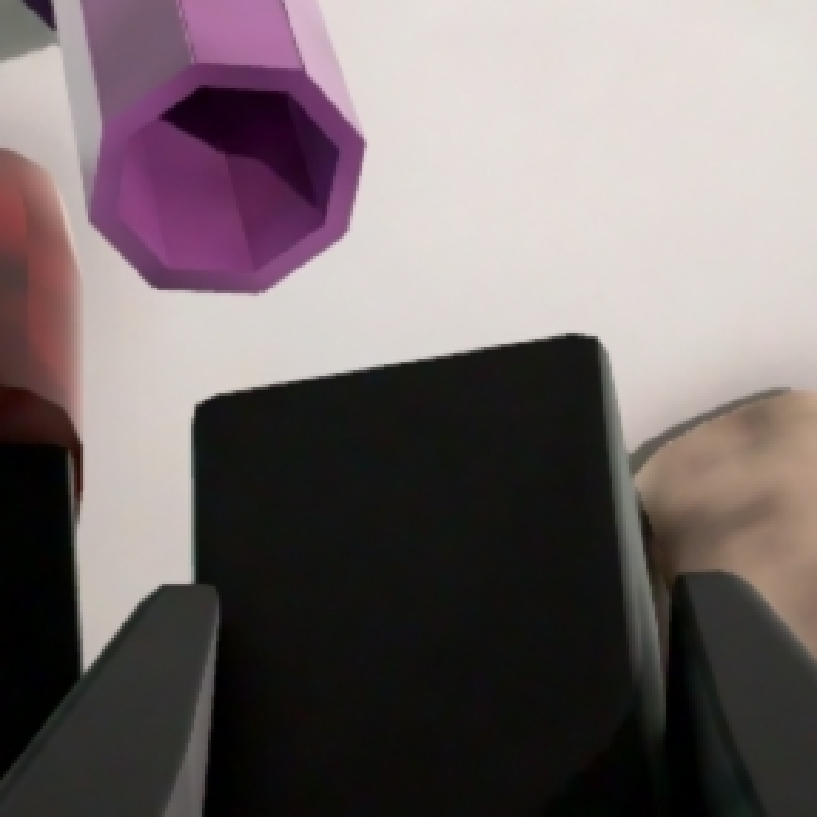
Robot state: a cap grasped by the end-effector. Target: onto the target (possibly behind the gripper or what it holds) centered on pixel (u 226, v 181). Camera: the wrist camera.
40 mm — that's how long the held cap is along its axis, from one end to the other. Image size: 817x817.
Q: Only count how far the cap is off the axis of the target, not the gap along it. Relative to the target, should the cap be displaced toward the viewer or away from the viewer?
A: Toward the viewer

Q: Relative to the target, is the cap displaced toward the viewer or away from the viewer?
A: Away from the viewer

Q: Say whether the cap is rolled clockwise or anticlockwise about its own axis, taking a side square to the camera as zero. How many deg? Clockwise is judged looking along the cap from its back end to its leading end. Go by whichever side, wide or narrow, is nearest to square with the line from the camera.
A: 7° anticlockwise

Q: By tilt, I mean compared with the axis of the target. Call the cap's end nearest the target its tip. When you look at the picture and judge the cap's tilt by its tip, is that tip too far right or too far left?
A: The tip is too far right.

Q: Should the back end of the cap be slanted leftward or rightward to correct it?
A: It should be slanted rightward.

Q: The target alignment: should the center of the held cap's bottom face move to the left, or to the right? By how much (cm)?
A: 0.51 cm left

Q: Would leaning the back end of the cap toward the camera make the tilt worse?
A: Yes

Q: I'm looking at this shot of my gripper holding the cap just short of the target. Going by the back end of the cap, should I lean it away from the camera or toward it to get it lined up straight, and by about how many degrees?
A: Away from the camera, 3°
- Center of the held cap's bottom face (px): [430, 529]
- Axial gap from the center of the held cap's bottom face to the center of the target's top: 2.23 cm
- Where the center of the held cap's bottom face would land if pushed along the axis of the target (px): [350, 269]
